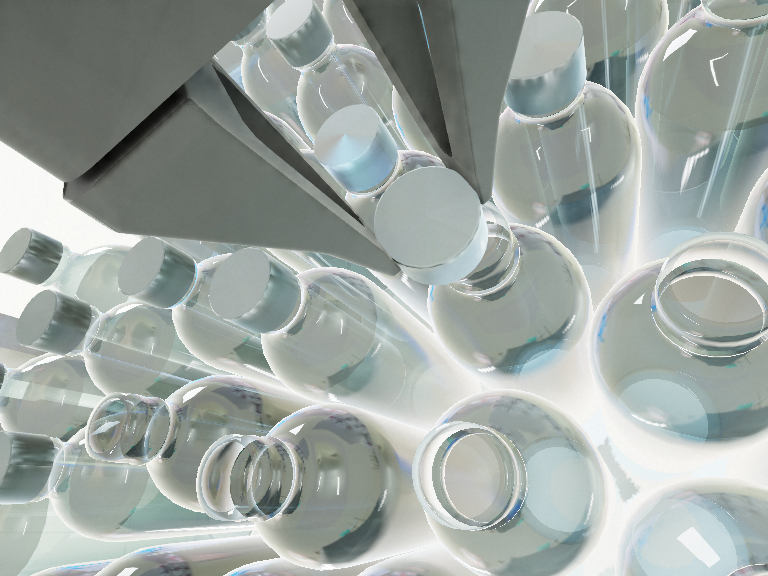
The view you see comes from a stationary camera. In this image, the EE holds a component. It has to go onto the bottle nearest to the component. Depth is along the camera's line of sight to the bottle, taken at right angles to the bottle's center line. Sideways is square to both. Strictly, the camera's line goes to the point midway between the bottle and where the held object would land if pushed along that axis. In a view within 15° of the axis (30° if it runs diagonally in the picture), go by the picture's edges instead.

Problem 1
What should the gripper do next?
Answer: Swing the component's tail end 2.7° left and 10.8° to the far side, pivoting on its bottom. Shift the component 0.0069 m right and 0.0010 m to the far side. Then guide it straight on.
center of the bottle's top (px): (463, 232)
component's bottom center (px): (438, 238)
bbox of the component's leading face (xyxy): [392, 193, 487, 285]
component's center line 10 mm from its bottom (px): (430, 225)
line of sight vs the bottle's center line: 33.5°
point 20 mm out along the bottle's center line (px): (441, 196)
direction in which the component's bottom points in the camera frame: [0.31, 0.25, 0.92]
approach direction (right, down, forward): [0.43, 0.37, 0.82]
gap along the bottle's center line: 0.0060 m
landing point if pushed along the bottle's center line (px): (445, 247)
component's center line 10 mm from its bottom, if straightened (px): (426, 221)
